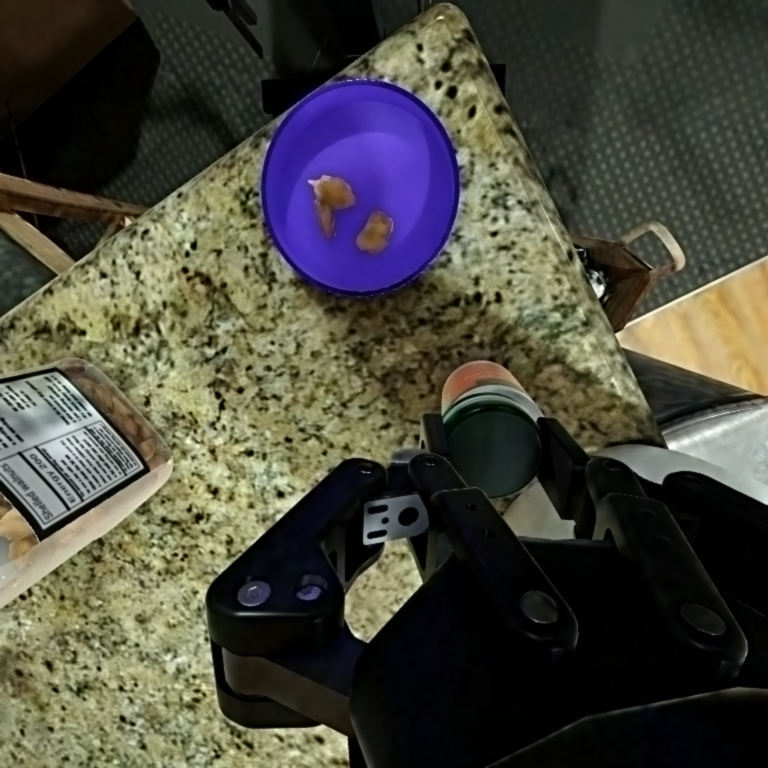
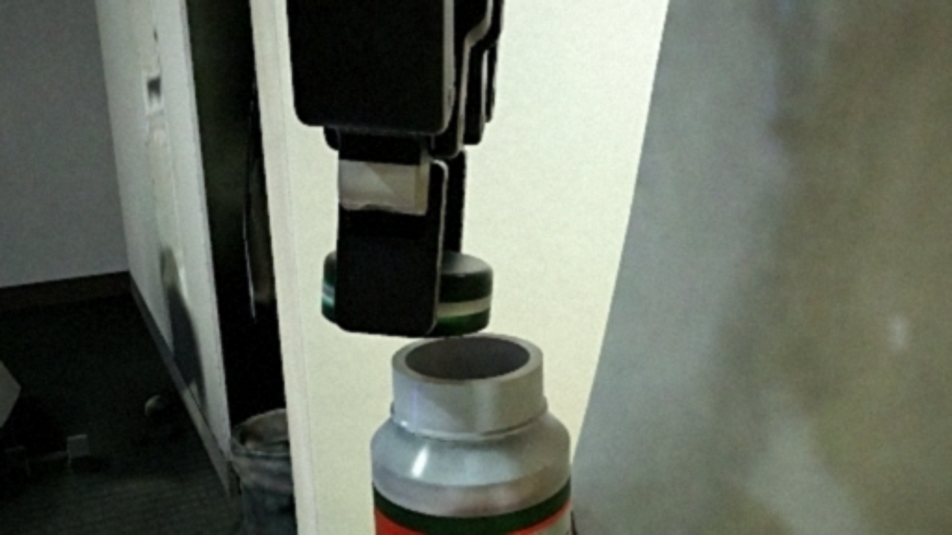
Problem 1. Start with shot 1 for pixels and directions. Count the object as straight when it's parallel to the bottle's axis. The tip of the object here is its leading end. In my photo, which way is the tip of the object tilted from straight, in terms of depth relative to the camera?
Toward the camera

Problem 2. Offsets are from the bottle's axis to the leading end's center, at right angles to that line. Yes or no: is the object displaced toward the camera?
Yes

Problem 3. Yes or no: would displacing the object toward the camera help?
No

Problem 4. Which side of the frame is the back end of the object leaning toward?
Right

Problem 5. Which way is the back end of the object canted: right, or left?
It's canted right.

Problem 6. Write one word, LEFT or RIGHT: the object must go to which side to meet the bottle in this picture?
RIGHT

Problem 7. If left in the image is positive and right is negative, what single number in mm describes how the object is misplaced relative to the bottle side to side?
+4.1 mm
